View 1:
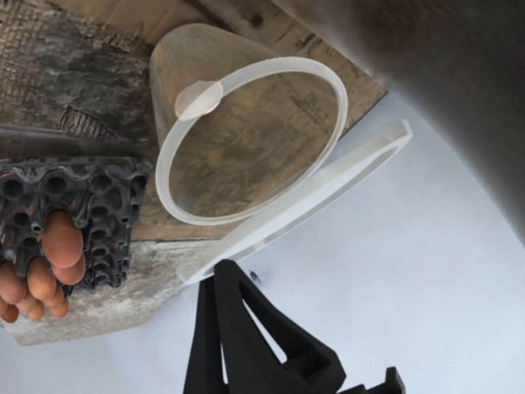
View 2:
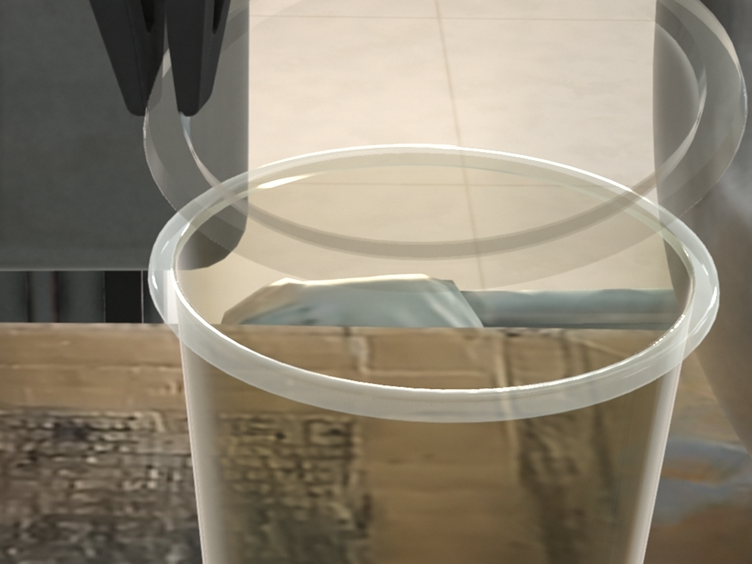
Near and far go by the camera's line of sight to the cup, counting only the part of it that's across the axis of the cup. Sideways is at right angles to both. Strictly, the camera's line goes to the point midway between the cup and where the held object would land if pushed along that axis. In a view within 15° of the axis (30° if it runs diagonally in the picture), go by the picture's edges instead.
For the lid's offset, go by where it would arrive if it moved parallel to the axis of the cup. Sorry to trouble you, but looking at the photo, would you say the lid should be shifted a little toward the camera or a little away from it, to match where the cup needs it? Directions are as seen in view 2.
toward

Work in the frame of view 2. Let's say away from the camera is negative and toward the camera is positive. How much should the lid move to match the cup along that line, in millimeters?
+5 mm

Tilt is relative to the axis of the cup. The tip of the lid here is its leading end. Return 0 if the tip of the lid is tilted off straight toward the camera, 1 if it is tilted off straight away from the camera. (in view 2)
1

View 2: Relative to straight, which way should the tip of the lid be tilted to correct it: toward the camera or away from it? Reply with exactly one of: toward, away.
toward

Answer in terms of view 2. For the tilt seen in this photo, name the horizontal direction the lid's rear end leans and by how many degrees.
Left, 5°

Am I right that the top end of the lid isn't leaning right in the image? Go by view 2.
Yes

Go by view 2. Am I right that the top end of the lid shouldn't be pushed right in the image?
No
